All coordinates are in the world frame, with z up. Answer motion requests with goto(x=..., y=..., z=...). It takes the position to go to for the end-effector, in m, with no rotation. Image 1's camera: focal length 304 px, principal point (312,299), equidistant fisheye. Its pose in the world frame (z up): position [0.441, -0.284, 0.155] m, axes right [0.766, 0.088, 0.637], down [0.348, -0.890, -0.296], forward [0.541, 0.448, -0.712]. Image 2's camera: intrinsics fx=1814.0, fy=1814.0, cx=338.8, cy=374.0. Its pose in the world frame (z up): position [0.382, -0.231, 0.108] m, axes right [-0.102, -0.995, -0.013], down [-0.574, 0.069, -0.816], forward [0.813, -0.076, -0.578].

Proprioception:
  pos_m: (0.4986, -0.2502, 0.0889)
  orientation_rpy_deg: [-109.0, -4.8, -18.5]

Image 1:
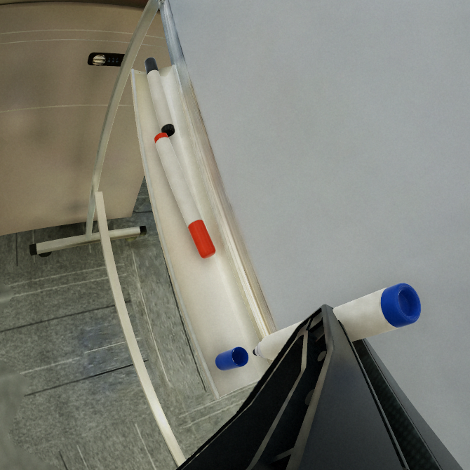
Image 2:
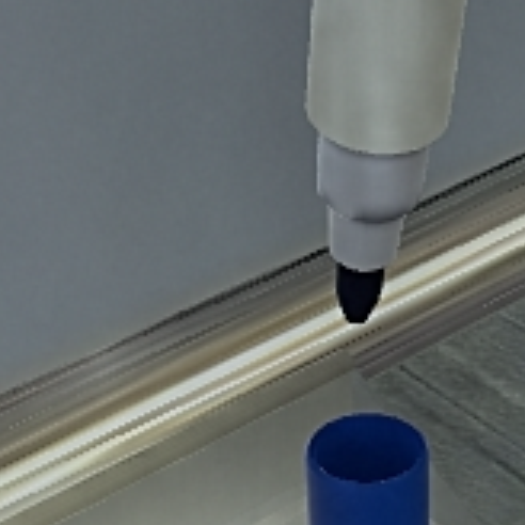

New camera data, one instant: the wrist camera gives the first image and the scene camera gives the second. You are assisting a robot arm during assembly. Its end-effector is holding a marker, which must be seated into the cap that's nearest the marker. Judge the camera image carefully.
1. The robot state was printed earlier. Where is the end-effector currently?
(0.4986, -0.2502, 0.0889)
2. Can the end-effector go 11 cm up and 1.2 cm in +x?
goto(x=0.5106, y=-0.2502, z=0.1989)
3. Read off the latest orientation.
[-109.0, -4.8, -18.5]
